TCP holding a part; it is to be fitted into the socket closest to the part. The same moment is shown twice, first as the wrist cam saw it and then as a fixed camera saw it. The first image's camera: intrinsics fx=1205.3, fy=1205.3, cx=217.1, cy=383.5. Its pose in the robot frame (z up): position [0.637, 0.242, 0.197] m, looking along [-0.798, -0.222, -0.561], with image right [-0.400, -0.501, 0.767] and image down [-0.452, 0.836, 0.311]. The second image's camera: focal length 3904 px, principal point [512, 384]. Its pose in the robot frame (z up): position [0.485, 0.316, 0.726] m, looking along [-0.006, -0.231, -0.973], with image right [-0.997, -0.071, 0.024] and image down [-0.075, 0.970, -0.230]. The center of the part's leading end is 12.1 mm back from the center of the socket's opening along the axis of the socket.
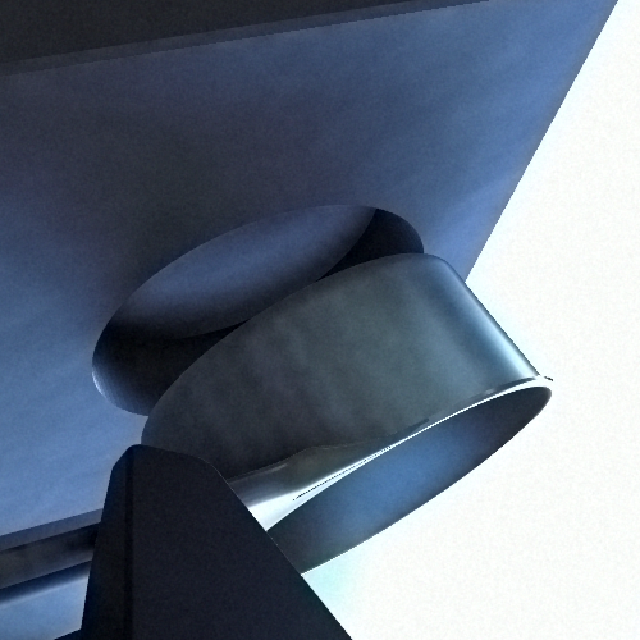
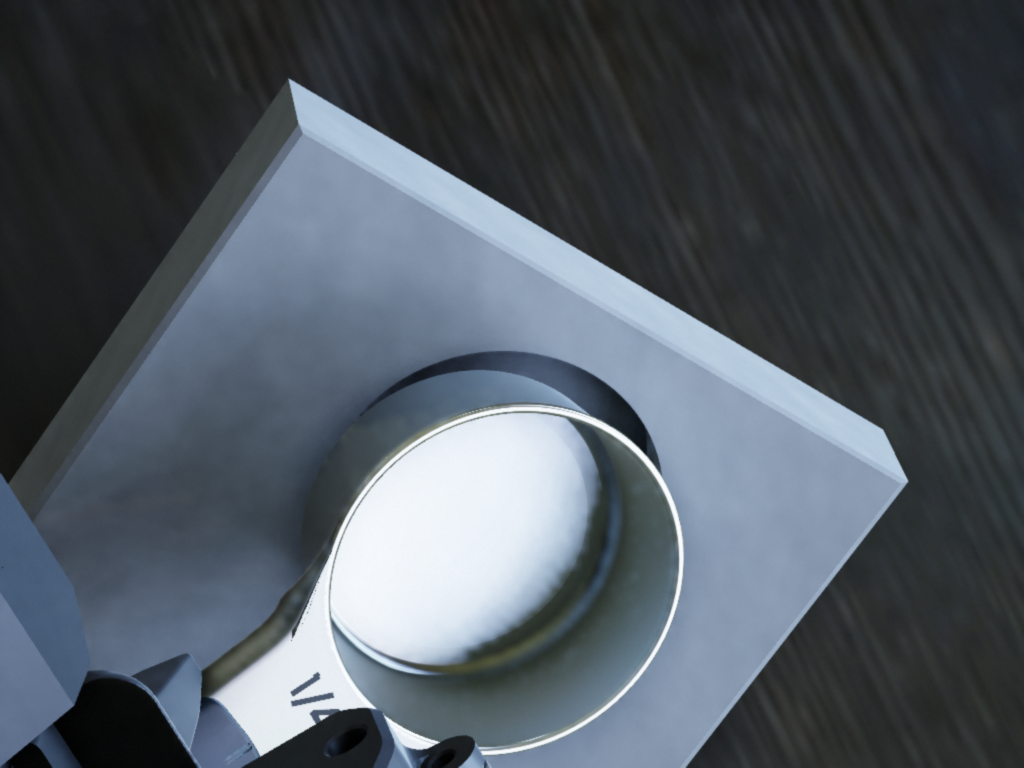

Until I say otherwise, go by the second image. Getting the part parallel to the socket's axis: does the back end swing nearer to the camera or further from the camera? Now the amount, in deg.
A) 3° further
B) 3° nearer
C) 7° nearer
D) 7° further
A
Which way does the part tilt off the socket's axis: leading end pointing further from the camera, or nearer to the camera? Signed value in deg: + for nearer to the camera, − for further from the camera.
-3
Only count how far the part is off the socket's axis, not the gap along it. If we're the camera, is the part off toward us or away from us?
toward us
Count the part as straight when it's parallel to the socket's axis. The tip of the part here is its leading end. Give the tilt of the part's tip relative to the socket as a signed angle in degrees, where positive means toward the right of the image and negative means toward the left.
-11°
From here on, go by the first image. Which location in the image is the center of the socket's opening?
[261, 322]
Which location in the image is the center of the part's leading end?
[293, 358]
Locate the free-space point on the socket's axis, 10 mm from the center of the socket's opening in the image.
[283, 372]
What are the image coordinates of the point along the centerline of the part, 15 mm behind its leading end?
[343, 439]
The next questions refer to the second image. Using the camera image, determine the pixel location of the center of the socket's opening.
[492, 507]
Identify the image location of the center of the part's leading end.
[459, 523]
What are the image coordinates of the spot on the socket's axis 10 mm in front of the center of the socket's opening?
[500, 535]
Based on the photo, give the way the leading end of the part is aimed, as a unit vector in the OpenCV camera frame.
[-0.30, -0.33, 0.89]
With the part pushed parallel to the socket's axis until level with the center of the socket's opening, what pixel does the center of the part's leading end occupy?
[450, 489]
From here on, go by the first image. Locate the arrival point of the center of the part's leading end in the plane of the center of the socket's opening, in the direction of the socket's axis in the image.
[264, 295]
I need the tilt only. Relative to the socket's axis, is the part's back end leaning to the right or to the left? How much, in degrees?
7° right
